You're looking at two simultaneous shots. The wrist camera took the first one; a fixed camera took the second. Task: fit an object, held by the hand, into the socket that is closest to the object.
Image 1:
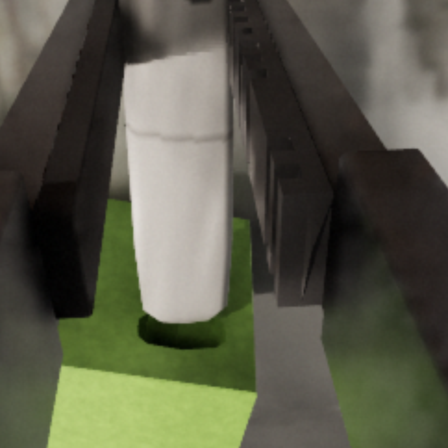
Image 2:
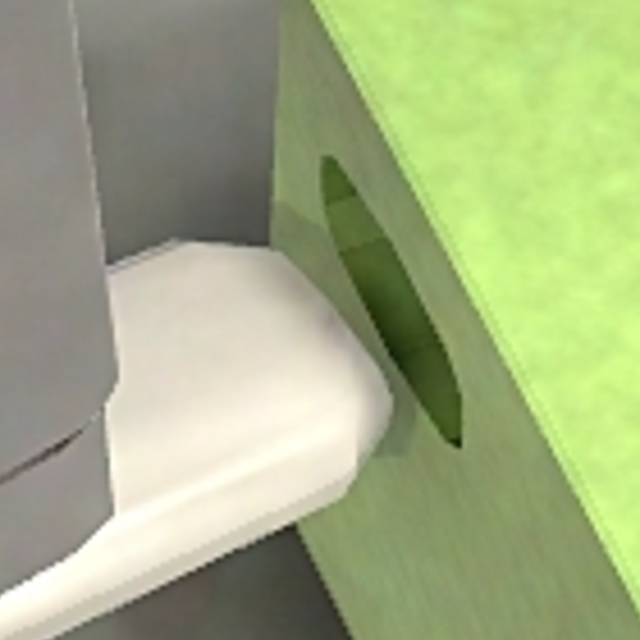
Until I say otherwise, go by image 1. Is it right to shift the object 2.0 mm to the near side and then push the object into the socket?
No. Swing the object's tail end 7° right and 7° to the far side, pivoting on its leading end. Then make that move, and push it straight in.
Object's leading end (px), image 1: x=185, y=314
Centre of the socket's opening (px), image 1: x=181, y=329
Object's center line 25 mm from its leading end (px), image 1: x=184, y=244
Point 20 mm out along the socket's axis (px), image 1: x=194, y=270
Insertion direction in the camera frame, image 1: [-0.14, 0.83, 0.54]
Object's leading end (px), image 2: x=342, y=330
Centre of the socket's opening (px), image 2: x=390, y=300
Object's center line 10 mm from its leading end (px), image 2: x=200, y=391
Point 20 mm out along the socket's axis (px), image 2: x=81, y=407
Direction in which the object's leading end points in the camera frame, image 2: [0.85, -0.37, 0.37]
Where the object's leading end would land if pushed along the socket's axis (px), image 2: x=387, y=314
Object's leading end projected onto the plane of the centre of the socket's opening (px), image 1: x=183, y=323
